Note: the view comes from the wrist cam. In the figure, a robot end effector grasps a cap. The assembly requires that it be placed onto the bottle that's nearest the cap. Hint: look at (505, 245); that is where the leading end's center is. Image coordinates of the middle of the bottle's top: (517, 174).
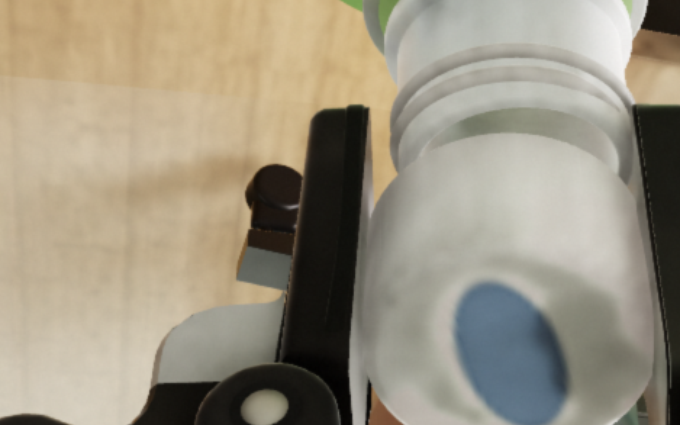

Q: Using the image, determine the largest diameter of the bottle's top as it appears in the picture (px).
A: 239 px
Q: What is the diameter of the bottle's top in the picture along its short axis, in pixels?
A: 145 px
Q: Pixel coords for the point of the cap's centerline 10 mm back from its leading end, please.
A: (508, 308)
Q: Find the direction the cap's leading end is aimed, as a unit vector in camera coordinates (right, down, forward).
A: [-0.01, -0.50, 0.87]
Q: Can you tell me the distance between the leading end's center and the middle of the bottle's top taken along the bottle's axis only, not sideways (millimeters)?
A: 6 mm
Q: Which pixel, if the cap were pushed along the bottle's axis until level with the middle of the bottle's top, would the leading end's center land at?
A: (503, 199)
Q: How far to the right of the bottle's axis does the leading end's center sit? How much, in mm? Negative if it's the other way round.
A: -2
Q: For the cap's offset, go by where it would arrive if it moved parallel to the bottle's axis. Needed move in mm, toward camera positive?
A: 4 mm
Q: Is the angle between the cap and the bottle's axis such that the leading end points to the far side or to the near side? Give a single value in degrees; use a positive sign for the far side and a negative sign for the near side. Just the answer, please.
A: 15
